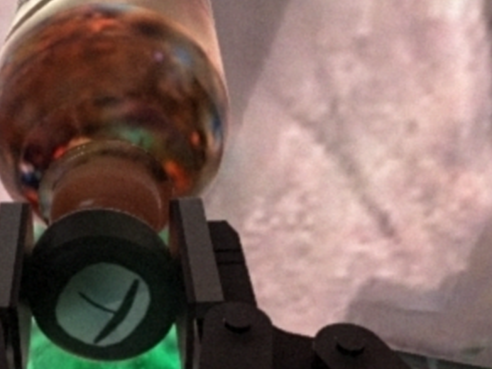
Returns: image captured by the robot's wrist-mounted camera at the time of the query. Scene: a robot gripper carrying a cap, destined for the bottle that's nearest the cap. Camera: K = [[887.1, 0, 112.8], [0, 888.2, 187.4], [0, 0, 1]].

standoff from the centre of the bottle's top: 11.4 mm
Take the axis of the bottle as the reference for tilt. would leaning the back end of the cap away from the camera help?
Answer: yes
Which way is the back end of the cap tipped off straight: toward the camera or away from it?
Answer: The back end is tipped toward the camera.
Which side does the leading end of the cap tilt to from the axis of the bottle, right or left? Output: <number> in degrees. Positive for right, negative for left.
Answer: -1
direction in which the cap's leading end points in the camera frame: [-0.01, -0.42, 0.91]
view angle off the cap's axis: 30 degrees
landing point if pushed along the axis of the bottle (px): (102, 235)
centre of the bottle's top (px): (104, 235)
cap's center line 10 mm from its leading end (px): (101, 290)
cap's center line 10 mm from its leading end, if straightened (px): (100, 295)
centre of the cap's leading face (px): (101, 266)
